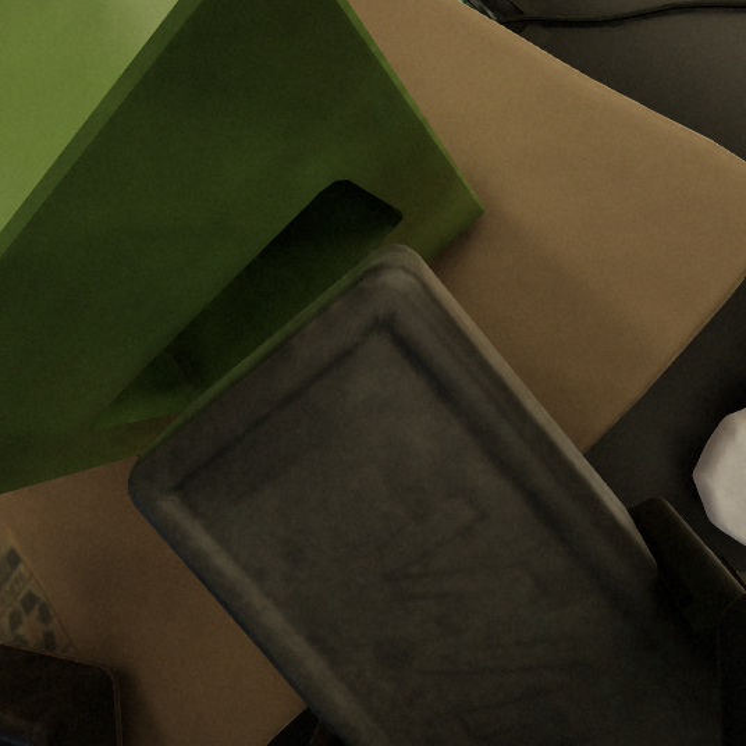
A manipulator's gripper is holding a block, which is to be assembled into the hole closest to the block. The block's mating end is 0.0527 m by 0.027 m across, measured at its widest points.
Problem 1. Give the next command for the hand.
Tilt the block's back end 5° left and 21° to the near side, pivoting on its leading end. Roll it 3° counterclockwise, as seen from its back end. Shift the block 3.8 mm to the far side. Then guide it straight in.
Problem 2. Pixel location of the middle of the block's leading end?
(262, 343)
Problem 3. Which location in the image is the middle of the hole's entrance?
(253, 318)
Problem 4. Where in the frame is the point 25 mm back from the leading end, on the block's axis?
(366, 467)
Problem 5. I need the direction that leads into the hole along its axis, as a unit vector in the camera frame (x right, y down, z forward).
[-0.57, -0.76, 0.32]
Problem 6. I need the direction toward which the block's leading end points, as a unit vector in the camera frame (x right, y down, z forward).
[-0.64, -0.77, -0.05]
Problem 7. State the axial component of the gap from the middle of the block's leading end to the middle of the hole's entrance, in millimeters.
5.6
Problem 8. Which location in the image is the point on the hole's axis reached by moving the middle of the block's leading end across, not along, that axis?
(272, 345)
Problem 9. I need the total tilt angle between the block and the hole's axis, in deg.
22
